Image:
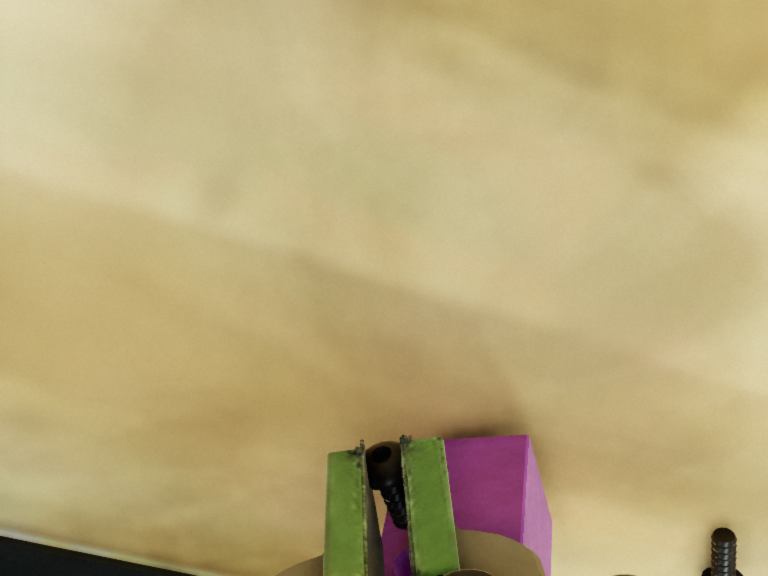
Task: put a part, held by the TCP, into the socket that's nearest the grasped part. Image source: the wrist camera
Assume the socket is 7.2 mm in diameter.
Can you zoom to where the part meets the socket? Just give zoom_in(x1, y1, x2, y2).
zoom_in(300, 386, 490, 576)
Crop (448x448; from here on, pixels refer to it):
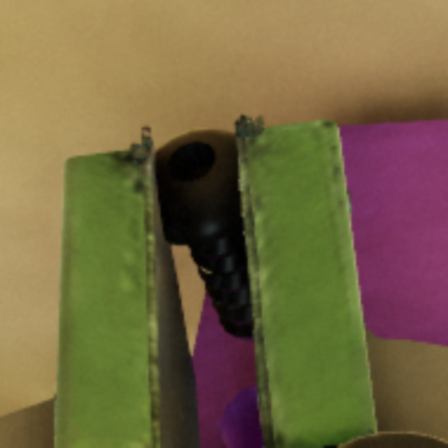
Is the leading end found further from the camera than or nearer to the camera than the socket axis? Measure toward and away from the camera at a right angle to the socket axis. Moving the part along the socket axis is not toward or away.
Further
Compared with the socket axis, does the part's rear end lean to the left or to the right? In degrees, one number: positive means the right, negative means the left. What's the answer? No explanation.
0.0
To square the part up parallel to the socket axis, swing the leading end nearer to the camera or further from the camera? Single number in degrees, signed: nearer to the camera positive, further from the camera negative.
0.9
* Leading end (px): [256, 315]
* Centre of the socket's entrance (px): [261, 420]
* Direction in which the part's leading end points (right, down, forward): [0.27, 0.77, 0.58]
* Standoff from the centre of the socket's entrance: 6 mm
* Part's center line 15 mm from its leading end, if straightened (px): [206, 196]
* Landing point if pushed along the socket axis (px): [274, 359]
